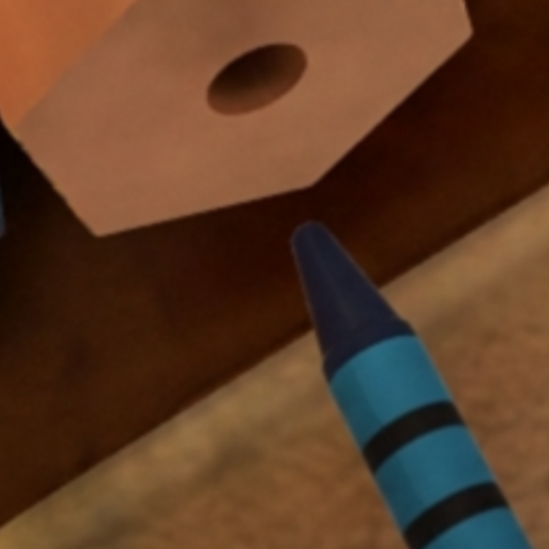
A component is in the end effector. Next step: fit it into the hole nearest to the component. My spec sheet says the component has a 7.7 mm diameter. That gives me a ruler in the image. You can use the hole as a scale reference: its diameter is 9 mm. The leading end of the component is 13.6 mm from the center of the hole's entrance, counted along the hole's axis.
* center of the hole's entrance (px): [257, 79]
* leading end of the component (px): [304, 228]
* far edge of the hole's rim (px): [269, 104]
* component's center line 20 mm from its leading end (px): [422, 455]
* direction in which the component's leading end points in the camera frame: [-0.43, -0.73, 0.53]
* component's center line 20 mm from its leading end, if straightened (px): [422, 453]
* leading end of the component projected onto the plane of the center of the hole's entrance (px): [233, 93]
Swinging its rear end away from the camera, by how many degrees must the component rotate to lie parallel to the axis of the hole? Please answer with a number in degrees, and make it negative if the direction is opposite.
-1
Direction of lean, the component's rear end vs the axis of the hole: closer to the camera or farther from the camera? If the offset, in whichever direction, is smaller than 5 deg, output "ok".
ok
